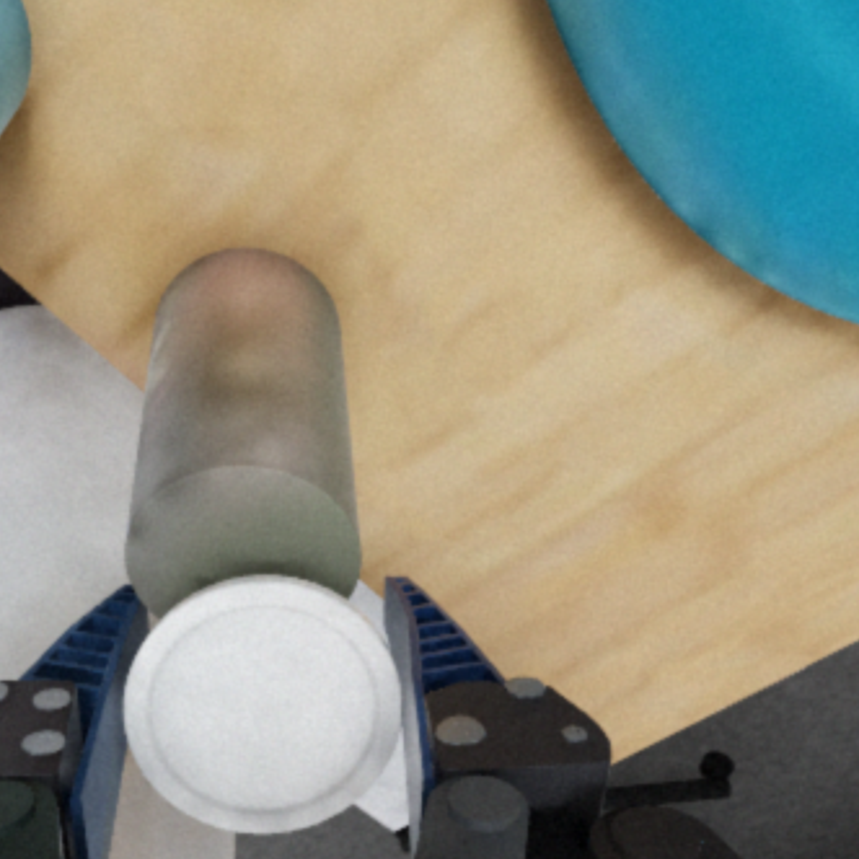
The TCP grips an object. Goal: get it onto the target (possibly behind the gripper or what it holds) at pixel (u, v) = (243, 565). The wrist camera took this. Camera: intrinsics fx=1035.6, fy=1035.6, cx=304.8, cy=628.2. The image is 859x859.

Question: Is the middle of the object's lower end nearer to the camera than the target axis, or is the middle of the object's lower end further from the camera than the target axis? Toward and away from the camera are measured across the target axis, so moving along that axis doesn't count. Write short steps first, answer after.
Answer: Leading end at [264, 701], target at [243, 565]
Gap along the axis ≈ 20.8 mm
Pushed straight on, it lands at [263, 610]
Its miss has a component of 45.7 px further from the camera
Scale that way ≈ 4.52 px/mm
Offset = 45.7 / 4.52 = 10.1 mm
Answer: Further

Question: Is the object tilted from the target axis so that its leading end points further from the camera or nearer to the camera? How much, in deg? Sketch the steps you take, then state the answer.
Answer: If it were straight, the object would be seen about 47° from end-on
It's seen about 26° from end-on
Its tail end leans 47 - 26 = 21° nearer to the camera, so its leading end points further from the camera
Answer: 21° further

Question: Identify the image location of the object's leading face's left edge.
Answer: [127, 699]

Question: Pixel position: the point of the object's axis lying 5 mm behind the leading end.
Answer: [264, 715]

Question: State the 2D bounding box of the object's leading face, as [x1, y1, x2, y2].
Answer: [129, 574, 399, 817]

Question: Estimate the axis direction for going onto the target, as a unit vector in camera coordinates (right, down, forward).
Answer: [-0.03, -0.69, 0.73]

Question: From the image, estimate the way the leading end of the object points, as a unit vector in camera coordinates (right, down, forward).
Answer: [-0.02, -0.37, 0.93]

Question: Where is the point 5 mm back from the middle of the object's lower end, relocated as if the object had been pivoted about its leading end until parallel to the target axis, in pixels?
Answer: [264, 725]
